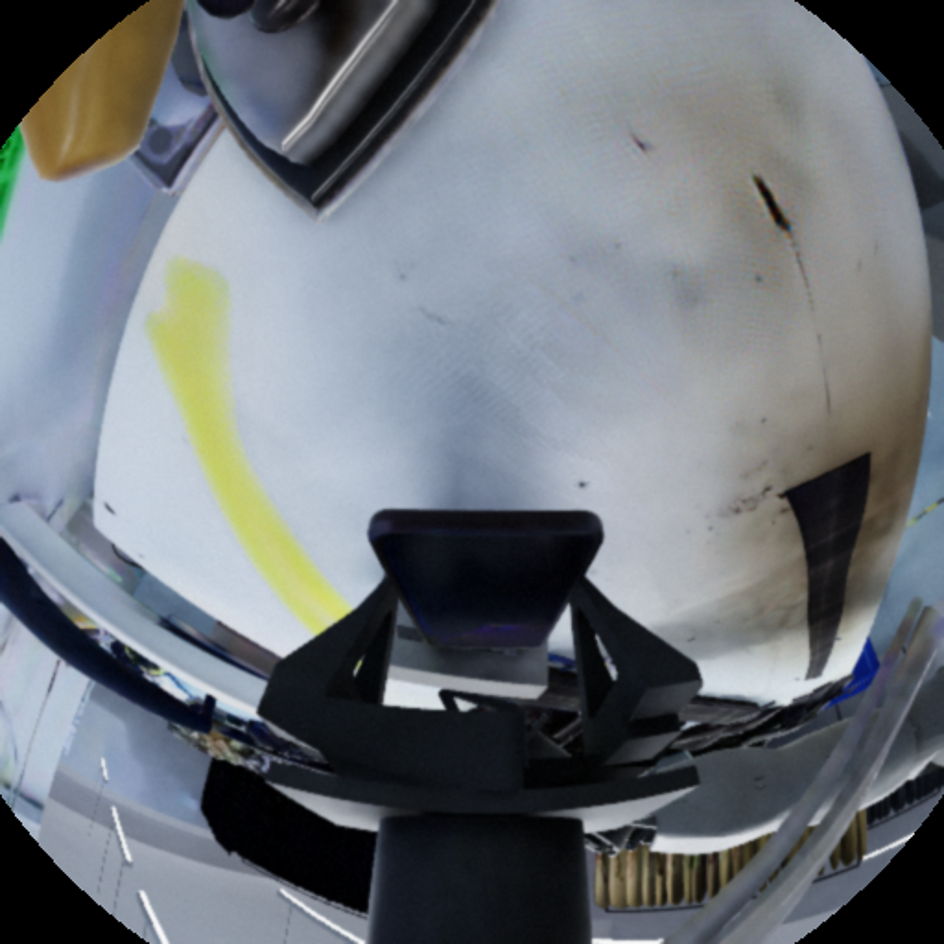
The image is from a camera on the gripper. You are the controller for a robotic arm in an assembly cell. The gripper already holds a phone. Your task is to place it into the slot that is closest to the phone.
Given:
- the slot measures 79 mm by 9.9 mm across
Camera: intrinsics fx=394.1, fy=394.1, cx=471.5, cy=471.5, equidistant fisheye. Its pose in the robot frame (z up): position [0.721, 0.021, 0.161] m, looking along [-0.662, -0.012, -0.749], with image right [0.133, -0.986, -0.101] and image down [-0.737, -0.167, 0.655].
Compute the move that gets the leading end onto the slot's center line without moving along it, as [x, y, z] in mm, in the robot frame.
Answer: [0.0, 21.1, -1.1]
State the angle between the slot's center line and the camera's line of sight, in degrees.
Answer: 24 deg
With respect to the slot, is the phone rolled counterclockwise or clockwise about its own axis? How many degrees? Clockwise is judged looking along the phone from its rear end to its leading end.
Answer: Counterclockwise, 5 deg
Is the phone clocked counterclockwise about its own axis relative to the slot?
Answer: Yes
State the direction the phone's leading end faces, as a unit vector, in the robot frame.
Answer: [-0.97, -0.13, -0.19]
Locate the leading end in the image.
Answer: [484, 643]
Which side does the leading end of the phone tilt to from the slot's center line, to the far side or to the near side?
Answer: Far side
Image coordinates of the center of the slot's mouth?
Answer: [452, 640]
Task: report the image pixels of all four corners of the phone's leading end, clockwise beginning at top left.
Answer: [432, 635], [535, 636], [536, 648], [431, 647]
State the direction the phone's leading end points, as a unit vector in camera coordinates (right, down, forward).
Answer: [0.02, 0.62, 0.79]
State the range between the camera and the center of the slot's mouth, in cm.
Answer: 27.5 cm
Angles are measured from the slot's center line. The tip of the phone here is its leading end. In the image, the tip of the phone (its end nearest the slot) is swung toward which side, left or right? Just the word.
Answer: right
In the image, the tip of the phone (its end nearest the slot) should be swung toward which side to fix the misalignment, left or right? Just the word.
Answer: left
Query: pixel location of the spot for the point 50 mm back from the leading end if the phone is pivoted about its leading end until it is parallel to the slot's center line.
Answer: [498, 608]
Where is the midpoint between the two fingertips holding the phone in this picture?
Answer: [484, 584]
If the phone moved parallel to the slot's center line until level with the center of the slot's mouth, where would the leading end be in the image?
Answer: [482, 646]
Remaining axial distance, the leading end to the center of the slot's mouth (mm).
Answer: Hard to tell at this size: probably 0 to 18 mm. A closer look would help.
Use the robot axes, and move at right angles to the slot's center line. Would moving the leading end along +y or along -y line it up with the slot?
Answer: +y
